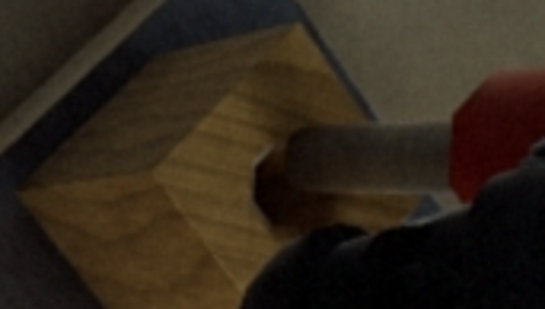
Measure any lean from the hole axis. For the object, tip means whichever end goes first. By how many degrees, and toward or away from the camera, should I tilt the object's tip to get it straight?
3.8 degrees, toward the camera.
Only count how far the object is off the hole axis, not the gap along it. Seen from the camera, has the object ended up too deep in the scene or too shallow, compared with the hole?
Too deep
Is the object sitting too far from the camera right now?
Yes
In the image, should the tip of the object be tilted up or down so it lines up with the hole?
down
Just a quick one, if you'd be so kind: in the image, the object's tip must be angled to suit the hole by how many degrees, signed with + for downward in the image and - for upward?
+4.0°
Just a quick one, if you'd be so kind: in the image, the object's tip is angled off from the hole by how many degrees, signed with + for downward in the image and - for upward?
-4.0°
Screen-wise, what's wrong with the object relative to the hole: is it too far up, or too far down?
It's too far up on the screen.
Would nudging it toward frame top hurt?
Yes
